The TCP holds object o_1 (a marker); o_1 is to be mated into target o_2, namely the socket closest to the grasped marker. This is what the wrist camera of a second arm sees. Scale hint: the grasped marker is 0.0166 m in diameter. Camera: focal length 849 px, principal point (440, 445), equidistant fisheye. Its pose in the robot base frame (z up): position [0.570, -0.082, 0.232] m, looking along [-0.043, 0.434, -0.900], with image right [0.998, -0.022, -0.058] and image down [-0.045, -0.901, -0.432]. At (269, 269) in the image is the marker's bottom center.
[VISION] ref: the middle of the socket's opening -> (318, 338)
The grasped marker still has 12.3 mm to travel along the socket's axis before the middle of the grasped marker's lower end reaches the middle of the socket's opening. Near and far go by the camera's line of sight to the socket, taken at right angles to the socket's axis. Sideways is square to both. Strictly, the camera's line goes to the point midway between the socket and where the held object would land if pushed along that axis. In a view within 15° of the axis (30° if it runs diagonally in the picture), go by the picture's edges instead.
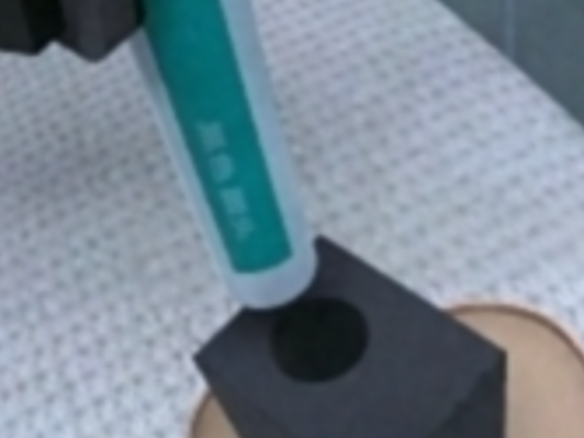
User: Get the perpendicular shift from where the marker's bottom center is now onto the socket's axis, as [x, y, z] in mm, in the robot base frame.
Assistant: [6.8, -6.6, 0.0]
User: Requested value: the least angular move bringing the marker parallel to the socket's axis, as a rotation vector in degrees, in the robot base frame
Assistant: [0, -1, 0]
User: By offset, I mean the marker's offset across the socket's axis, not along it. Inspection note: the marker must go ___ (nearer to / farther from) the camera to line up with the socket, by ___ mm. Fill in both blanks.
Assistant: Nearer to, 8.5 mm
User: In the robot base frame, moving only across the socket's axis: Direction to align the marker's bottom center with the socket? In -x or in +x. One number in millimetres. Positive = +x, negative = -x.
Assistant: 6.8
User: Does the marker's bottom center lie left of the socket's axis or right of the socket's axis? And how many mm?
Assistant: left, 4.2 mm
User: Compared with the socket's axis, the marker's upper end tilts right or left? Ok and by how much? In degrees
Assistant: right, 1°
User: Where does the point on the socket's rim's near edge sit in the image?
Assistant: (333, 379)
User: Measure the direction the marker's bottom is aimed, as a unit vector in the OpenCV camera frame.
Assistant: [0.04, 0.44, 0.90]
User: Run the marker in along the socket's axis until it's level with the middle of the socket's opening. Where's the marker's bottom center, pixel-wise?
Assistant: (284, 310)
